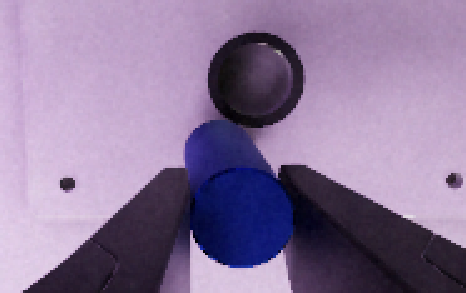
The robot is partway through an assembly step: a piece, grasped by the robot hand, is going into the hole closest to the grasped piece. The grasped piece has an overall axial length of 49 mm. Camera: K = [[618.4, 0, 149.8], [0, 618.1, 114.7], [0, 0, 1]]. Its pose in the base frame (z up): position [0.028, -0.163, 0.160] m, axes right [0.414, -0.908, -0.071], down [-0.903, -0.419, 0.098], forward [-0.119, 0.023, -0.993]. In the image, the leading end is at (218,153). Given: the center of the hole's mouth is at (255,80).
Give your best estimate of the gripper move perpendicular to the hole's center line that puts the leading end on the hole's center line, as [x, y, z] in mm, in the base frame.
[18.9, -0.7, 0.0]

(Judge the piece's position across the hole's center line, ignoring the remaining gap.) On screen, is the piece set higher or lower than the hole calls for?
lower

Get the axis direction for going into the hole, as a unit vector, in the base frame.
[0.00, 0.00, -1.00]

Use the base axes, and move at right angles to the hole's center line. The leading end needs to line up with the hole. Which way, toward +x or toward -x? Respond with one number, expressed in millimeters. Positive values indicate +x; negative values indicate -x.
18.9

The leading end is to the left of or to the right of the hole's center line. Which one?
left

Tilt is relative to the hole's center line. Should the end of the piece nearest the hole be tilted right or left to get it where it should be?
right

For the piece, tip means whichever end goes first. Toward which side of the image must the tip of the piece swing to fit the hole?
Right

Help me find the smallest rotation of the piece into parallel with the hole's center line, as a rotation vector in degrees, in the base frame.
[-3, 1, 0]

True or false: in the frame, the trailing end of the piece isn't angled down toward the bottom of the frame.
False

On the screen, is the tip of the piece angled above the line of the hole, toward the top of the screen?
Yes
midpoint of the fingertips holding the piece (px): (224,194)
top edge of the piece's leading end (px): (219,119)
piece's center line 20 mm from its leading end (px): (226,174)
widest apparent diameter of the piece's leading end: 70 px
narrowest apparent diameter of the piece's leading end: 68 px
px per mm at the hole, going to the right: 4.4
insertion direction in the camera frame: [0.07, -0.10, 0.99]
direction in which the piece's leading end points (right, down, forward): [0.04, -0.14, 0.99]
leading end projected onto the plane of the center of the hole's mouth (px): (218,151)
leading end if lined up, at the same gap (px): (257,80)
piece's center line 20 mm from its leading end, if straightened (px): (222,169)
